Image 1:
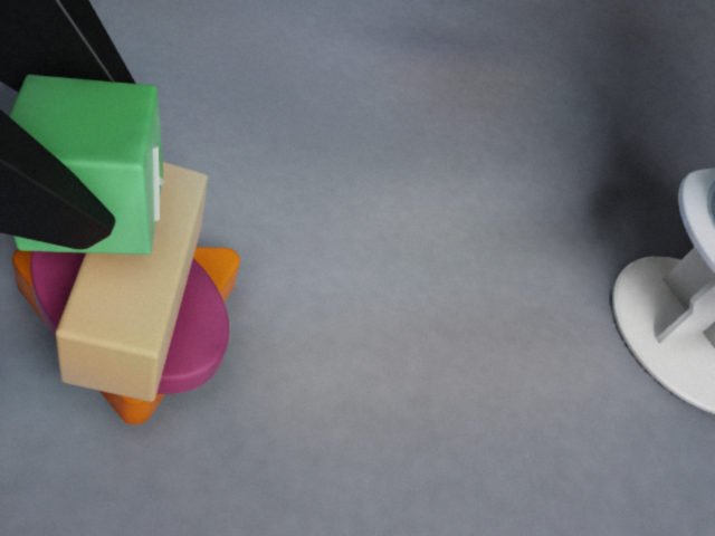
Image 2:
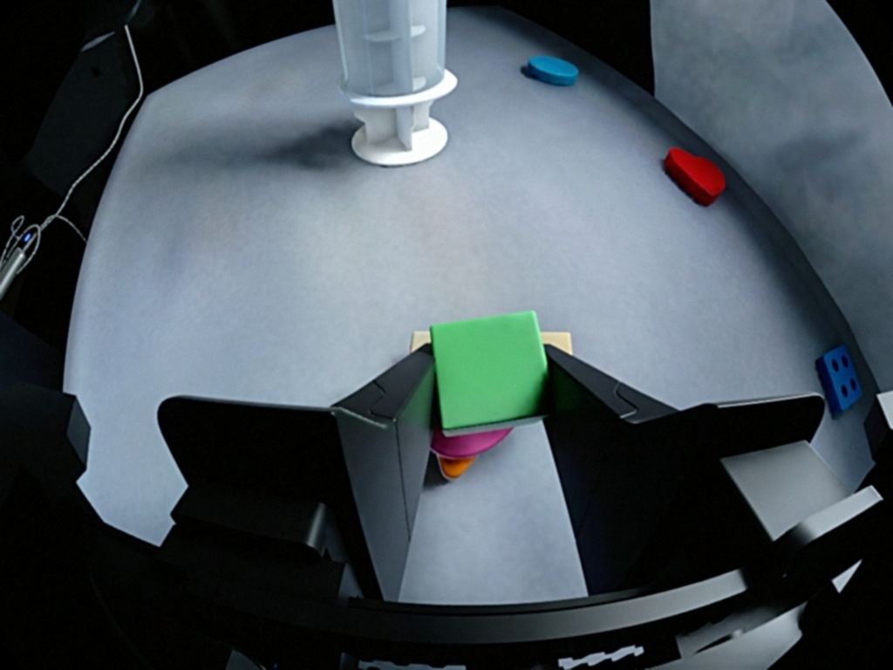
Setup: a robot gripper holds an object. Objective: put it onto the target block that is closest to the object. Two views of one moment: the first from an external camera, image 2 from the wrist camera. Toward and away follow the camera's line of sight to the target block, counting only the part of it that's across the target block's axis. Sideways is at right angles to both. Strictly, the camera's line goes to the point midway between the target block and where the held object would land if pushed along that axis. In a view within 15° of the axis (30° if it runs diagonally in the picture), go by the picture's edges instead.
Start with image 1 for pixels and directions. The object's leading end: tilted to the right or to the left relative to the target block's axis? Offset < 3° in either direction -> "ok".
Right
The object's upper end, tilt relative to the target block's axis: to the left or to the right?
Left
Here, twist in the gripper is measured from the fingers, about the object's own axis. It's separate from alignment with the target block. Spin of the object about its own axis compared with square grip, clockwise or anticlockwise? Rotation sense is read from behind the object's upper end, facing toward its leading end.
Anticlockwise
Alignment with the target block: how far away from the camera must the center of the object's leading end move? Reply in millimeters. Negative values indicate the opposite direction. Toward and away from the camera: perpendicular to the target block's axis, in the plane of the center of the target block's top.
-6.4
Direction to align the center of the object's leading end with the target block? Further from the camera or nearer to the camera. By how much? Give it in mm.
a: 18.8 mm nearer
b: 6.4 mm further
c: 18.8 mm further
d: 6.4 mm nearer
d
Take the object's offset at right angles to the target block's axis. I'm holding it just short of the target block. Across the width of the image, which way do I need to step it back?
To the right.
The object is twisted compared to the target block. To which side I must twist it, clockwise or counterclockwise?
Clockwise
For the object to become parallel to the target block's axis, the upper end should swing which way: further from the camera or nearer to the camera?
Nearer
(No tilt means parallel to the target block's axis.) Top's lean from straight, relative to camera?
5° away from the camera.
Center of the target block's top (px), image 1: (139, 241)
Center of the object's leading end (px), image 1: (96, 209)
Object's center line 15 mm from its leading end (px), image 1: (87, 158)
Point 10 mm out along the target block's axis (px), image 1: (141, 213)
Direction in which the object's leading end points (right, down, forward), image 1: [-0.15, 0.67, 0.73]
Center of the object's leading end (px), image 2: (484, 387)
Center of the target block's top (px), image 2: (492, 360)
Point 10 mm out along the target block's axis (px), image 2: (497, 348)
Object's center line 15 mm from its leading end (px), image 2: (488, 377)
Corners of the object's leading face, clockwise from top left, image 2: (434, 351), (521, 339), (537, 423), (445, 437)
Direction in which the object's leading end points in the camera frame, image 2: [0.04, 0.33, 0.94]
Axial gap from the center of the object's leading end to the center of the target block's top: 3.7 mm
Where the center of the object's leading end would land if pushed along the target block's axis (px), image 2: (483, 391)
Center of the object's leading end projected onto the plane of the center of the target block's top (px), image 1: (96, 219)
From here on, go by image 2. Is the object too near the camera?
Yes
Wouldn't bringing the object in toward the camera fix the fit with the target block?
No
